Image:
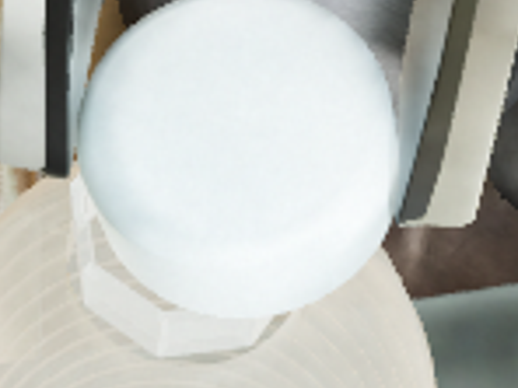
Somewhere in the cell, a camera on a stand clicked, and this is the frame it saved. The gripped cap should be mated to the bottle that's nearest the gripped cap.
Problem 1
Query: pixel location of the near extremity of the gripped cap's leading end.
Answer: [231, 320]

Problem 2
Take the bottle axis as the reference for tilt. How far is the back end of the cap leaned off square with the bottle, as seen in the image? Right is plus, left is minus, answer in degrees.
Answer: -11°

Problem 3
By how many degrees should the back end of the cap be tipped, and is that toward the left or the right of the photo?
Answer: 11°, toward the right.

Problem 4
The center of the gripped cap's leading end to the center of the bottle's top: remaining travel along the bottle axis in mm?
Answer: 4.9 mm

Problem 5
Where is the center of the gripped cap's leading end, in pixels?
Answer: [247, 178]

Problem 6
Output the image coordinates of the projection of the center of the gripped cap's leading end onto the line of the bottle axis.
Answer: [191, 190]

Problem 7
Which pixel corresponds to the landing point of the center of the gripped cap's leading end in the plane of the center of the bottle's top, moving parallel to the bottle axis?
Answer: [244, 199]

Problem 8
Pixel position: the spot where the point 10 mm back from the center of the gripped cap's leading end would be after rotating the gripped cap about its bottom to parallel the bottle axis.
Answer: [254, 132]

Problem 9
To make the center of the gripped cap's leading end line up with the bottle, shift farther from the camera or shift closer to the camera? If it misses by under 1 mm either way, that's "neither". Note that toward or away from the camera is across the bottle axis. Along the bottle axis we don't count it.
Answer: closer

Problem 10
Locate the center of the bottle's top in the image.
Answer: [189, 211]

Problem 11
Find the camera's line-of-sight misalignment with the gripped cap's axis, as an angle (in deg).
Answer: 28 deg

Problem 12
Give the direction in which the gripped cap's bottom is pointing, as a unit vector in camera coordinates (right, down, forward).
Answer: [0.20, 0.53, 0.82]
